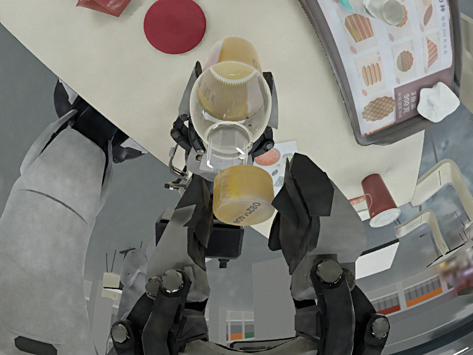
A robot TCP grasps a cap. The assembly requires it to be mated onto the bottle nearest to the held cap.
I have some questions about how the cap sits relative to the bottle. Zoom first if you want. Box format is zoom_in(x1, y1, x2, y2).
zoom_in(200, 120, 310, 230)
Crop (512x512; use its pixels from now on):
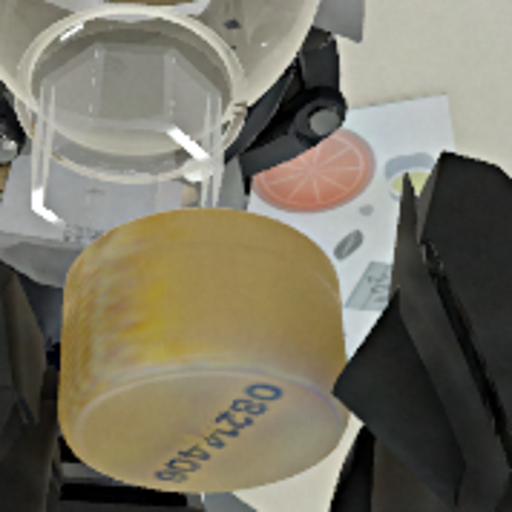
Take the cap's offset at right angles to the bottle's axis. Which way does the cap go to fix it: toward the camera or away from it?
Away from the camera, 2.0 mm.
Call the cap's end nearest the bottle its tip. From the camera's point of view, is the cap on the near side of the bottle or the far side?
The near side.
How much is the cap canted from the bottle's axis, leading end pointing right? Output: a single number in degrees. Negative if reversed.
0
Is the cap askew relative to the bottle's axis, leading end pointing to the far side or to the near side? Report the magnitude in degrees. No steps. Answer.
1° to the near side
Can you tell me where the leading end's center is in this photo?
(202, 294)
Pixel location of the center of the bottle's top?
(124, 190)
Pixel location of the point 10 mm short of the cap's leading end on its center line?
(203, 375)
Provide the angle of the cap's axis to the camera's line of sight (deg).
54
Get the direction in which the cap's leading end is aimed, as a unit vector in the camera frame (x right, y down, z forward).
[0.00, -0.79, 0.61]
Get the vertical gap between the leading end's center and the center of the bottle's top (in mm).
16.9
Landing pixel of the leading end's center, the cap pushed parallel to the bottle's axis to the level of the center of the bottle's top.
(199, 179)
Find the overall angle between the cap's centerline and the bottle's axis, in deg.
1
